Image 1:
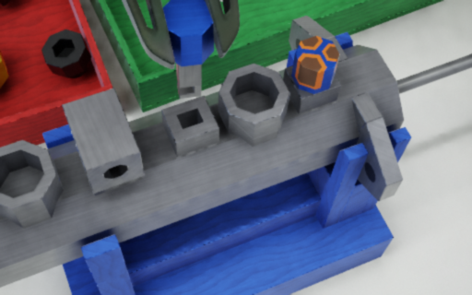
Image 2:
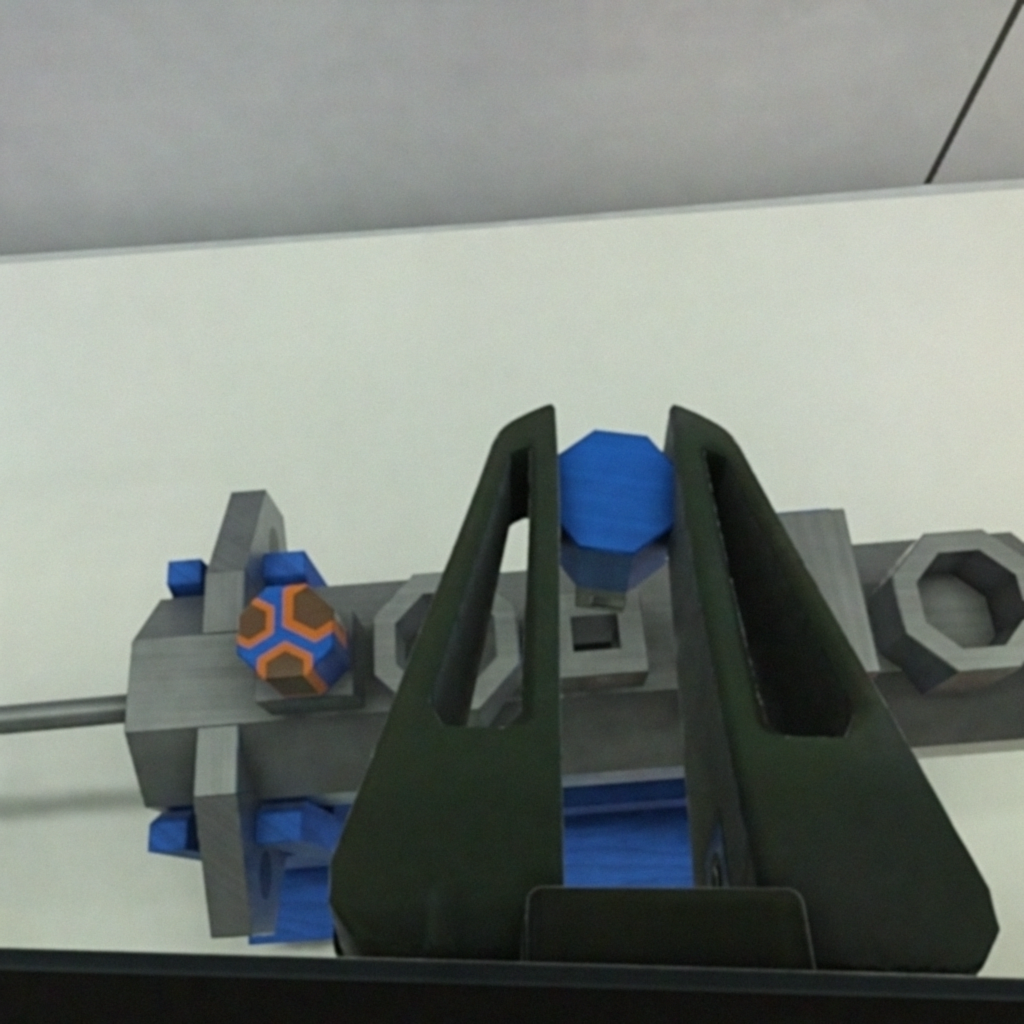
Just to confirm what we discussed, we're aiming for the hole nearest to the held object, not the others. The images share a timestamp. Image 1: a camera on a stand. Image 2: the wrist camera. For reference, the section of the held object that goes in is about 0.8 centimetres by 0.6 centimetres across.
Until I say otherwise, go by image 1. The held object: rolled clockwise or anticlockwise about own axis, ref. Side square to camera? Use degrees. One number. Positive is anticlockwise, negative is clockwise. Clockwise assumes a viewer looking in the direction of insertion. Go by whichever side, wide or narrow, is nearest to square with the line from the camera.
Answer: +7
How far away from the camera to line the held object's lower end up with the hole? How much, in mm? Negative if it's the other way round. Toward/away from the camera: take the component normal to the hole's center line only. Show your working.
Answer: Image 1: bottom at (189, 90), hole at (190, 118)
Image 2: bottom at (601, 593), hole at (595, 632)
Let g be the gap along the axis, d the offset away from image 1's camera, and s the offset to the right in image 1
s ≈ 0.1 mm
In image 1 it looks 9.9 mm out along the axis: 0.51 g + 0.86 d = 9.9
In image 2 it looks 6.4 mm out along the axis: 0.27 g - 0.96 d + 0.07 s = 6.4
Solving: g = 20.8 mm, d = -0.8 mm
Final answer: +0.8
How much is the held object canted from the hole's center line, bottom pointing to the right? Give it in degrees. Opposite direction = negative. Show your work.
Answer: Bottom at (189, 90)
30 mm back along its center line: (188, 39)
If it were straight, that would be at (187, 40)
The difference has a component of 1.0 px to the right
At about 3.11 px/mm, that's 1.0 / 3.11 = 0.3 mm
Its back end leans asin(0.3 / 30) = 1° that way, so its bottom points to the left
Final answer: -1
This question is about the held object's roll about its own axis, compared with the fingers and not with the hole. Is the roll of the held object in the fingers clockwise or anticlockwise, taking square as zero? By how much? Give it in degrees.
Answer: clockwise, 7°
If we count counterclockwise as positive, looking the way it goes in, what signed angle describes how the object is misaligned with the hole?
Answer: -13°
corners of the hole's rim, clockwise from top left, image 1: (176, 115), (197, 107), (204, 121), (182, 129)
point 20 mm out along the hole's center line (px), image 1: (189, 90)
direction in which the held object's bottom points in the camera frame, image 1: [-0.05, 0.48, 0.87]
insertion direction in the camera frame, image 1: [-0.04, 0.47, 0.88]
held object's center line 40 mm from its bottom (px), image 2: (612, 496)
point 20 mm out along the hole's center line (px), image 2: (600, 598)
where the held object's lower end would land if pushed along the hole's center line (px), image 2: (595, 628)
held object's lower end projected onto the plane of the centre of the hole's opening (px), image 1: (190, 120)
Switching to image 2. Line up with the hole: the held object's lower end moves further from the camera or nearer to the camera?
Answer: nearer
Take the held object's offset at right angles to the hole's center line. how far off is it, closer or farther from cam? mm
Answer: farther, 0.7 mm
